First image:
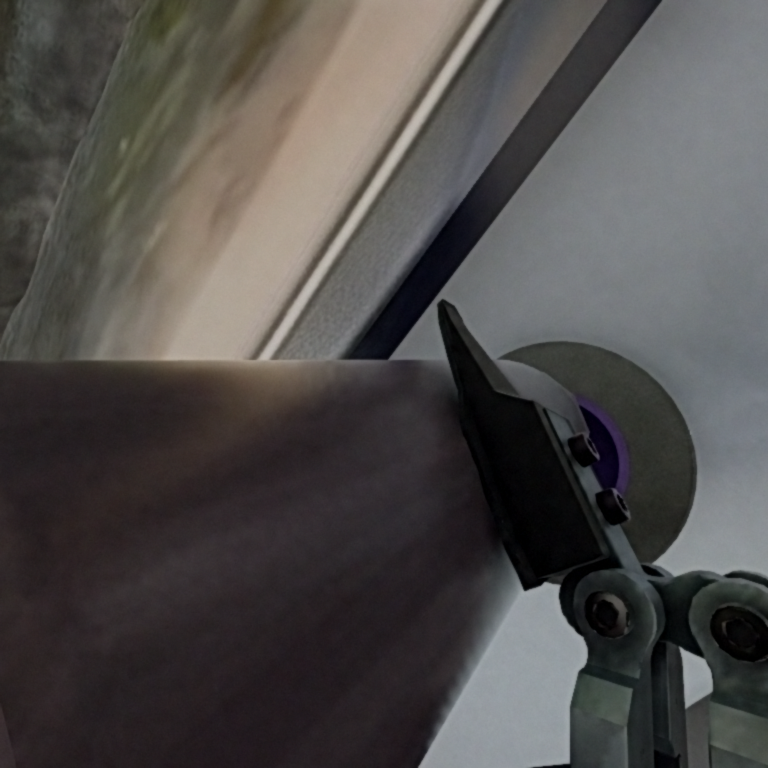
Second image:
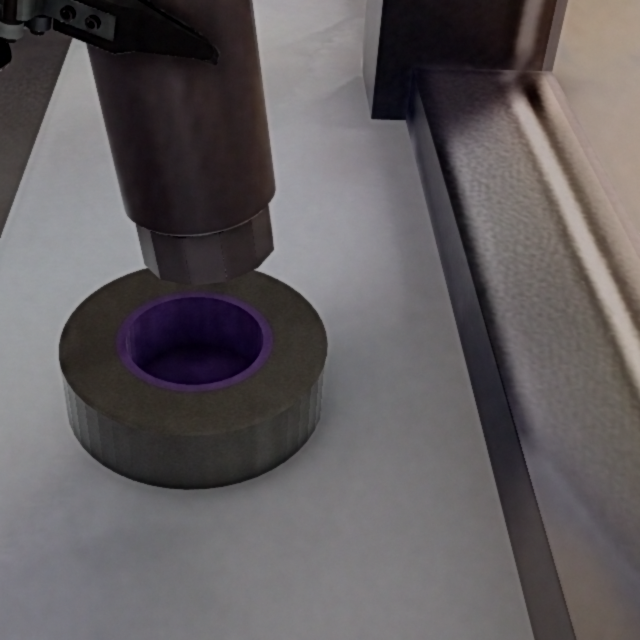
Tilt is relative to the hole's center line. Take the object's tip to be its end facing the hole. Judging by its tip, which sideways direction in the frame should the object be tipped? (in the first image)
Right
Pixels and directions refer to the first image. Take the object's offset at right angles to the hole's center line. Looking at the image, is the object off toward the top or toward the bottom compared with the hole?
It's off toward the top of the image.
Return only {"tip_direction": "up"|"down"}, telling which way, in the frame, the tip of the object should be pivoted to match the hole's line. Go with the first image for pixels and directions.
{"tip_direction": "down"}
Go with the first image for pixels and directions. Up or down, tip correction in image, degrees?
Down 8°
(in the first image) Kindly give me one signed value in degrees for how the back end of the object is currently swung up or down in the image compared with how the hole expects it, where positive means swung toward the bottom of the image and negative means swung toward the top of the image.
+8°
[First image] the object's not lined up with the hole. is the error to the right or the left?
to the right
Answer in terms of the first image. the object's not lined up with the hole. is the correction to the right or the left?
to the left
